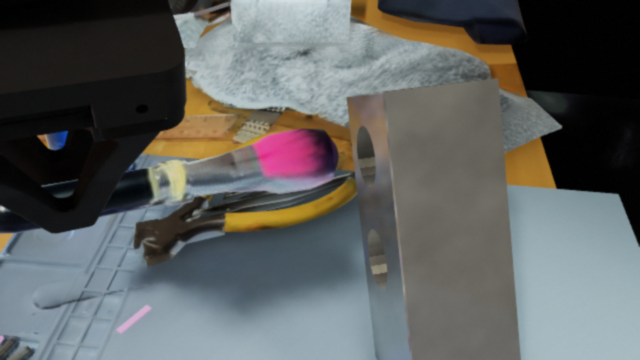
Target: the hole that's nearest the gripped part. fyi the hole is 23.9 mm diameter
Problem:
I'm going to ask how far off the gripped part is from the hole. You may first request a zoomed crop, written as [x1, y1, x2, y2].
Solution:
[100, 0, 410, 310]
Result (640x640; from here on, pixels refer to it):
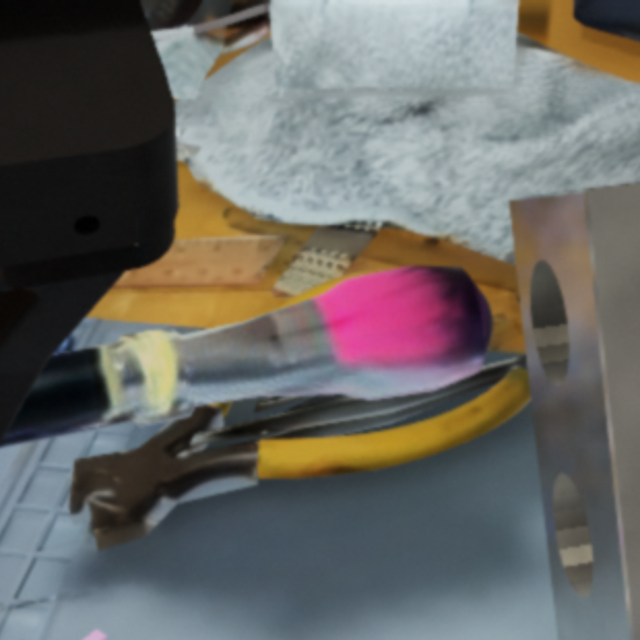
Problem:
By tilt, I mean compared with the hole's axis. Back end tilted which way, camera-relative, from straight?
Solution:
Toward the camera.
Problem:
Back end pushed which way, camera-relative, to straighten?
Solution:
Away from the camera.
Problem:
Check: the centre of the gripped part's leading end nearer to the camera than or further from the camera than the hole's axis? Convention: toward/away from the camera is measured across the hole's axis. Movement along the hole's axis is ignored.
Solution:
Nearer
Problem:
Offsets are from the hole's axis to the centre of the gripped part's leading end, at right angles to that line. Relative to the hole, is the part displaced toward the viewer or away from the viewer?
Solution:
Toward the viewer
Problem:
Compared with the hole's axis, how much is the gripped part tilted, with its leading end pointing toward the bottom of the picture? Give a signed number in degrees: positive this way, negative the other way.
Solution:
-2
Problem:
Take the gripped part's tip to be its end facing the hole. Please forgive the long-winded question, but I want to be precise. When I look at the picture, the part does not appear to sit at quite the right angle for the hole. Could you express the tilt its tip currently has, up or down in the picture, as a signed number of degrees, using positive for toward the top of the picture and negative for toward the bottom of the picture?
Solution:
+2°
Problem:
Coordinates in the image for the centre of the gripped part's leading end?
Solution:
(486, 316)
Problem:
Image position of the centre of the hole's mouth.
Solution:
(549, 323)
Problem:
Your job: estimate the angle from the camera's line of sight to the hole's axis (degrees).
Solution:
74
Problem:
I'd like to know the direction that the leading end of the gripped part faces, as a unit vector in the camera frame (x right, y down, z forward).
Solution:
[0.95, -0.18, 0.25]
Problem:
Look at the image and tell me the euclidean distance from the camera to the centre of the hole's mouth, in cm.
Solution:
24.7 cm
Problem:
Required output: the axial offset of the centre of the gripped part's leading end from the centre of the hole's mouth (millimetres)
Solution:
13
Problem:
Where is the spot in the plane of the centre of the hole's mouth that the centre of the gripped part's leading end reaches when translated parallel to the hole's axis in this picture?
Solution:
(552, 307)
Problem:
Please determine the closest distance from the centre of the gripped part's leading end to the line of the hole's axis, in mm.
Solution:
5
